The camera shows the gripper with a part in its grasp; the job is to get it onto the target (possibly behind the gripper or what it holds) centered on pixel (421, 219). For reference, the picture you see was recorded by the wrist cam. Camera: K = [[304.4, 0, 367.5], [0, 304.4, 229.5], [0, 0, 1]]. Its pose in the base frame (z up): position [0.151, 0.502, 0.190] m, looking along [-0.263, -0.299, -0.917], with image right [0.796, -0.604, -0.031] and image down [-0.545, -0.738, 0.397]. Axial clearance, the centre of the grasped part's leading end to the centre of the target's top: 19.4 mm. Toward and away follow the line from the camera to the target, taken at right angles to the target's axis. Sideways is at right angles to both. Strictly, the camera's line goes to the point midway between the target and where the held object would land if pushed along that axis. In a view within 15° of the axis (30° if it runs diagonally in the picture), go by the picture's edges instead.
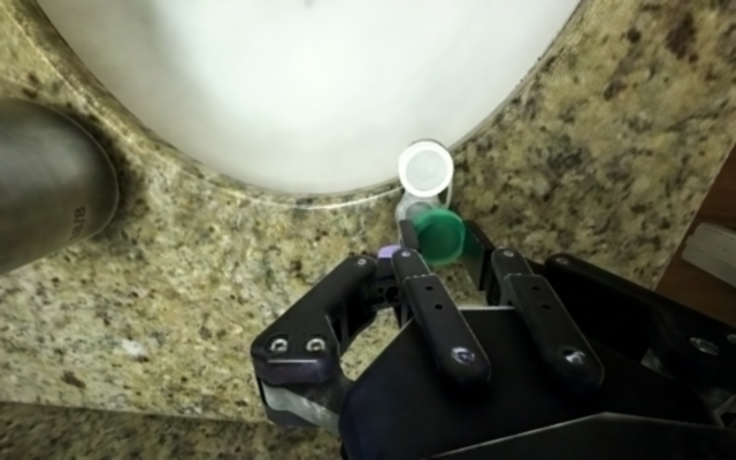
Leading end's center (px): [435, 233]
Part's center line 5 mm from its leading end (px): [437, 237]
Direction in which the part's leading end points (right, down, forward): [0.02, -0.48, 0.88]
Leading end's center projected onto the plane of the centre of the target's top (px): [430, 220]

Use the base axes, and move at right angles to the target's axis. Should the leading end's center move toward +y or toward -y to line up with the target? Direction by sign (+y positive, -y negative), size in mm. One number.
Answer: 3.6

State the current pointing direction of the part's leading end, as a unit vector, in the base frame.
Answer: [0.05, 0.08, -1.00]

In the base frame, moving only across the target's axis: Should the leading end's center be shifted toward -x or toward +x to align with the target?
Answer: -x

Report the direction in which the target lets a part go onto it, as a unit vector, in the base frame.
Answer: [0.00, 0.00, -1.00]

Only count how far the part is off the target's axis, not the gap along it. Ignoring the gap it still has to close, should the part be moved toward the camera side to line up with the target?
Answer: Yes

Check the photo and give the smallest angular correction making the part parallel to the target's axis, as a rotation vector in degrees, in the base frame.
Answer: [-4, 3, 0]

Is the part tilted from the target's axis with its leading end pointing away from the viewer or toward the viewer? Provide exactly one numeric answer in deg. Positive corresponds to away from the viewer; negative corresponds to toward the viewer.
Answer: -5
